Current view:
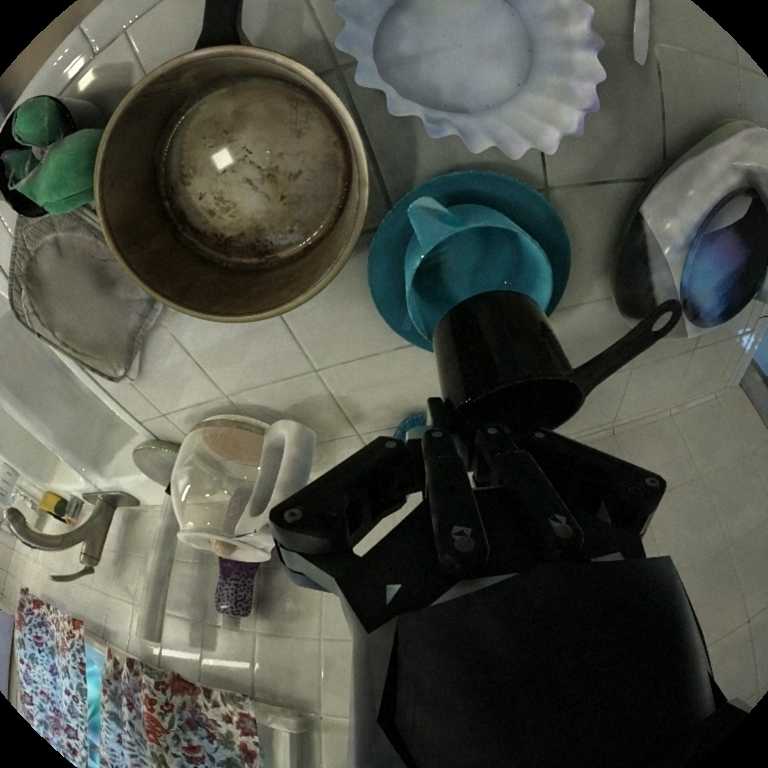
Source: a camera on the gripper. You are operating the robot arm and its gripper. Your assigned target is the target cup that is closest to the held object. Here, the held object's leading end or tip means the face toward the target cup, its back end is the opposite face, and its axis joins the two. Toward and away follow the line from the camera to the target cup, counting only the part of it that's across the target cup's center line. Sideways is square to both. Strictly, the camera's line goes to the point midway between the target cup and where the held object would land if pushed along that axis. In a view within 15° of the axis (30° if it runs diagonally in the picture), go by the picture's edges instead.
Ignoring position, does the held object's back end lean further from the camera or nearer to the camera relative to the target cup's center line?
further

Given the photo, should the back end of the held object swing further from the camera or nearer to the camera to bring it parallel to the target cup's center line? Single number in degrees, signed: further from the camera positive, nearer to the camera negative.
-10

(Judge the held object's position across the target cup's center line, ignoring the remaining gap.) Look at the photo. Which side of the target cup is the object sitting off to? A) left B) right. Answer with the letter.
A

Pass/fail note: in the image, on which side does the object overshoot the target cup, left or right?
Left

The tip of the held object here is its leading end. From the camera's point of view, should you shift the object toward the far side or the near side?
The near side

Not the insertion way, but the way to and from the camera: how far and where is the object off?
14.6 mm too far from the camera

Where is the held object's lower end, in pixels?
[488, 330]

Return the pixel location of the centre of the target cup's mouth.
[483, 296]

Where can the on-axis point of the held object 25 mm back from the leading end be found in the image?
[499, 363]

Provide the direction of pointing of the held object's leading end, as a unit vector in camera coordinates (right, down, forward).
[-0.08, -0.83, 0.55]

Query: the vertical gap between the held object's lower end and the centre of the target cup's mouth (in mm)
14.3

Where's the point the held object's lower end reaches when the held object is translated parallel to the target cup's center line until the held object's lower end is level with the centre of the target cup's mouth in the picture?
[482, 316]

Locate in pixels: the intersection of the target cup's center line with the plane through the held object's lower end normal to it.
[489, 309]

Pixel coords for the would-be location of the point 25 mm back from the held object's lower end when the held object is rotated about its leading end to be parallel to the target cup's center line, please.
[499, 358]
